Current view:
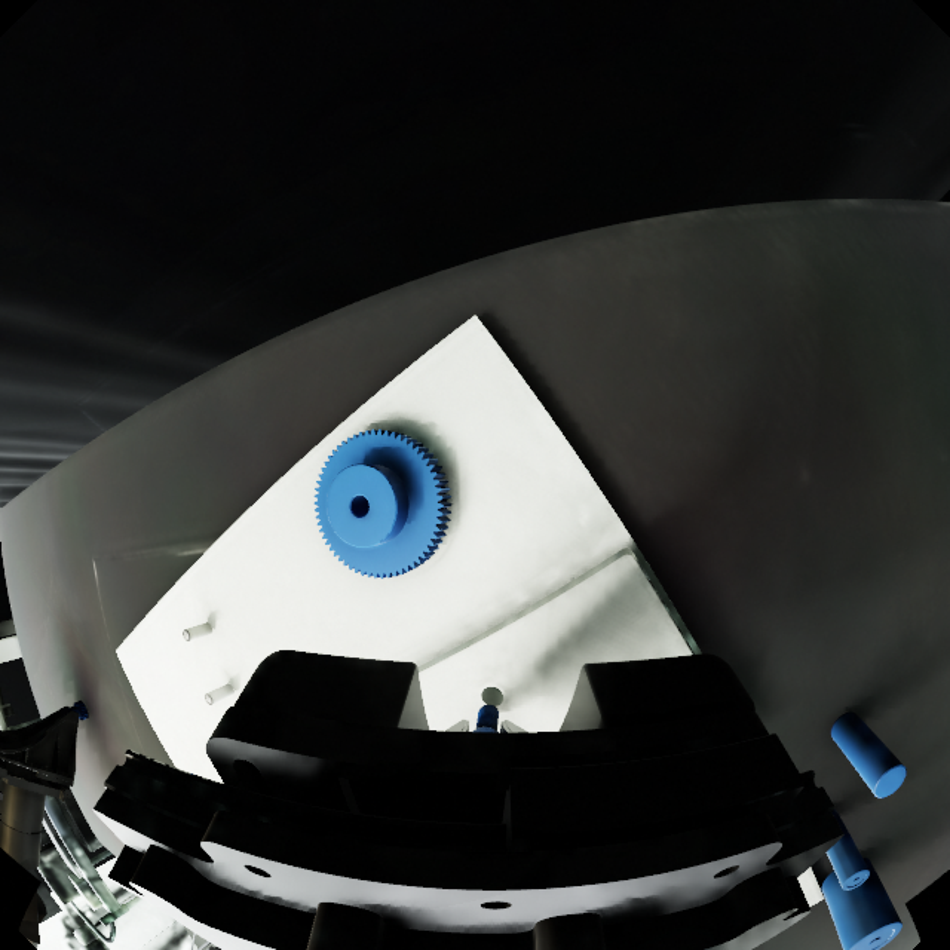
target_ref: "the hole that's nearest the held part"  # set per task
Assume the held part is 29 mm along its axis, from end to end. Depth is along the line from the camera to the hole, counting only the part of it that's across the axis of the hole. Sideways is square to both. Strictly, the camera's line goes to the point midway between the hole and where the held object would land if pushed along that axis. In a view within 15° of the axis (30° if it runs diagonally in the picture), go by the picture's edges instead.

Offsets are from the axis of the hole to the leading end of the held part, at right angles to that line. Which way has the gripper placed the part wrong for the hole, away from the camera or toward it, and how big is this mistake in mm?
Away from the camera, 5.3 mm.
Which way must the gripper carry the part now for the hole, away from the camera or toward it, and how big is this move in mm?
Toward the camera, 5.3 mm.
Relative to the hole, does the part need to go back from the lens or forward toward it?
Forward toward the lens, 5.3 mm.
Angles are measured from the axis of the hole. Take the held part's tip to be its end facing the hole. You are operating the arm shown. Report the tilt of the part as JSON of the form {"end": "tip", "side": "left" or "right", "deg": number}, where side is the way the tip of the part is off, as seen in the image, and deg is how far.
{"end": "tip", "side": "left", "deg": 12}
